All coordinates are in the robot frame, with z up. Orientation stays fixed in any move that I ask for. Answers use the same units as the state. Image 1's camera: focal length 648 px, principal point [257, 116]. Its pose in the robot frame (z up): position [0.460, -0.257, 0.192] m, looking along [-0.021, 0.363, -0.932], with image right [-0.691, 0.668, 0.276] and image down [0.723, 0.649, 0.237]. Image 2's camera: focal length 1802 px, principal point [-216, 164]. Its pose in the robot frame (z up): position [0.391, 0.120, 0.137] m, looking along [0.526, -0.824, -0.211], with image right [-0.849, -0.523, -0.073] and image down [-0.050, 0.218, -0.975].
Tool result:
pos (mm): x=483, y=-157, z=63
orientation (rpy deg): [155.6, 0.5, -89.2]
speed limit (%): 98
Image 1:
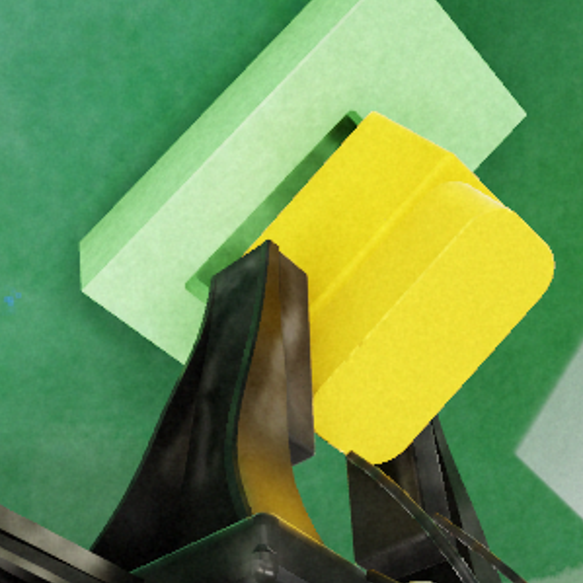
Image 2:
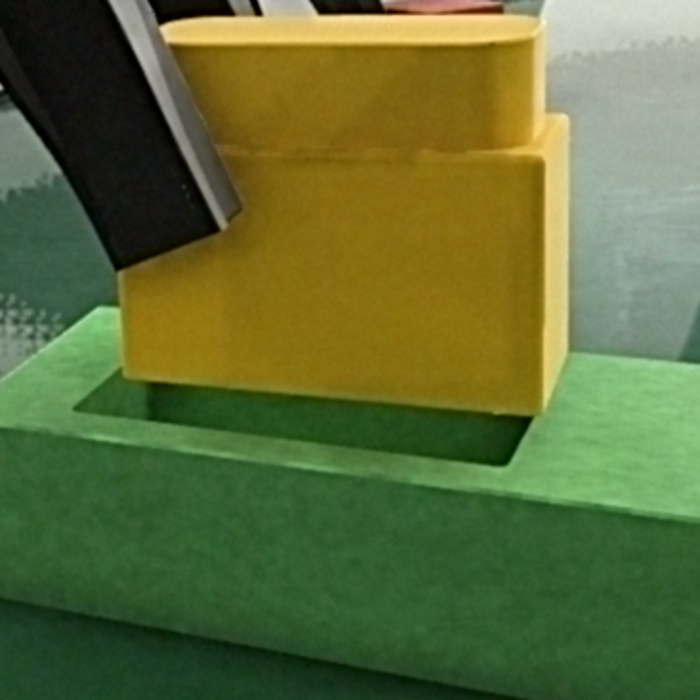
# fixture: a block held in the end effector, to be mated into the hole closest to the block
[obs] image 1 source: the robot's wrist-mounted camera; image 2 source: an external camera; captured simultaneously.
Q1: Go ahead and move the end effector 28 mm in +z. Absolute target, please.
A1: x=483, y=-157, z=91
